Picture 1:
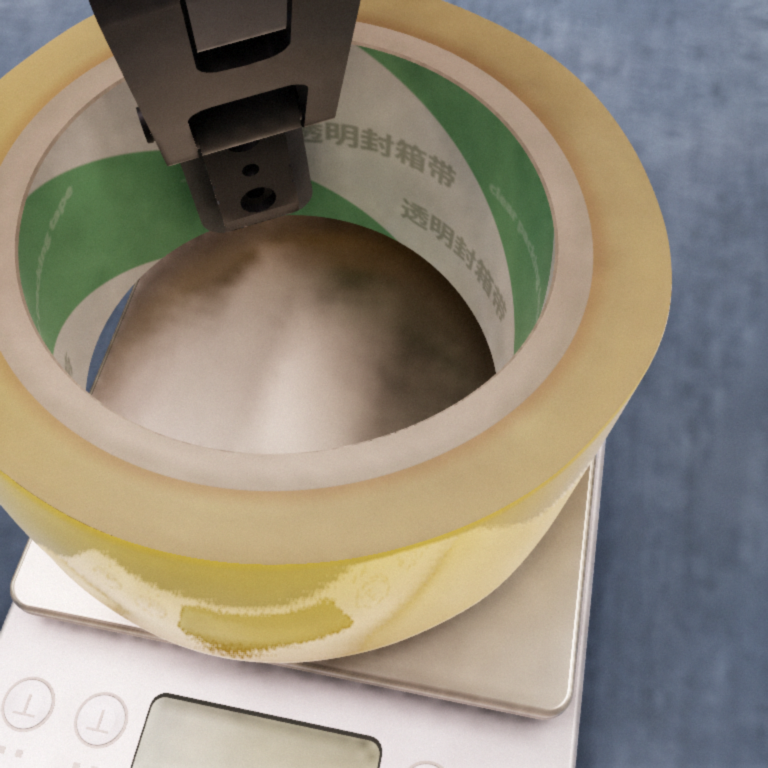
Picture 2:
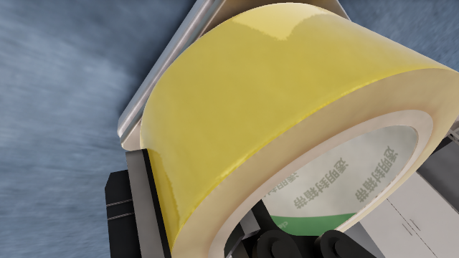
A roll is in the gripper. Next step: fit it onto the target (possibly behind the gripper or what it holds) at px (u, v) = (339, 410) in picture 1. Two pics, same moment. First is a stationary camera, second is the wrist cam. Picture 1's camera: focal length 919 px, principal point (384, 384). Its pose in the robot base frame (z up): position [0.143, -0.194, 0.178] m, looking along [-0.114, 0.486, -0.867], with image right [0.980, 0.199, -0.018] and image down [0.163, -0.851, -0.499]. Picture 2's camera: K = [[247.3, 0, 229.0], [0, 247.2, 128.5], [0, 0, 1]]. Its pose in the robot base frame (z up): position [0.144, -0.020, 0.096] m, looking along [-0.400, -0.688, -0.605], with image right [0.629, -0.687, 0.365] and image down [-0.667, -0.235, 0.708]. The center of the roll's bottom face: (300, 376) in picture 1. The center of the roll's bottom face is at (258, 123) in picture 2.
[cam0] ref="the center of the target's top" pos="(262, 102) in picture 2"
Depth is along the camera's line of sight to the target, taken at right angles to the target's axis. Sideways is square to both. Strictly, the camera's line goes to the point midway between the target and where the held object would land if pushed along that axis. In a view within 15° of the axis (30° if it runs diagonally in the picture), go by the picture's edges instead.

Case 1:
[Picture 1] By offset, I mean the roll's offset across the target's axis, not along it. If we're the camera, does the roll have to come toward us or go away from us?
toward us
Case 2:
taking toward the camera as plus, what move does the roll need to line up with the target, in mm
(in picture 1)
+4.0 mm
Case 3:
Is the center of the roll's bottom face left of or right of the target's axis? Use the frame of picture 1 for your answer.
left
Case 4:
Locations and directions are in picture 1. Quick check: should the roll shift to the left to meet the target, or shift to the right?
It should shift to the right.
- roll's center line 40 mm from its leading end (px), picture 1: (299, 242)
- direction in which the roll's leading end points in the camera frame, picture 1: [-0.07, 0.50, 0.86]
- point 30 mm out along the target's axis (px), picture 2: (294, 148)
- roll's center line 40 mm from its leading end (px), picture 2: (310, 191)
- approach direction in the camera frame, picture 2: [-0.36, -0.71, 0.61]
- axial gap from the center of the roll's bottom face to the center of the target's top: 8.6 mm
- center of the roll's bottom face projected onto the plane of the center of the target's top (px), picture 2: (251, 111)
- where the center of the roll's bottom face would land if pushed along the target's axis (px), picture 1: (305, 398)
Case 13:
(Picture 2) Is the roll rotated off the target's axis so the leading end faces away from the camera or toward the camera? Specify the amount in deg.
away, 3 deg
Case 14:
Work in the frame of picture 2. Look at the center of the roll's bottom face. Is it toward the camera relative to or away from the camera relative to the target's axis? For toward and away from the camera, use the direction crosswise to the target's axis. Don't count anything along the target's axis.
away
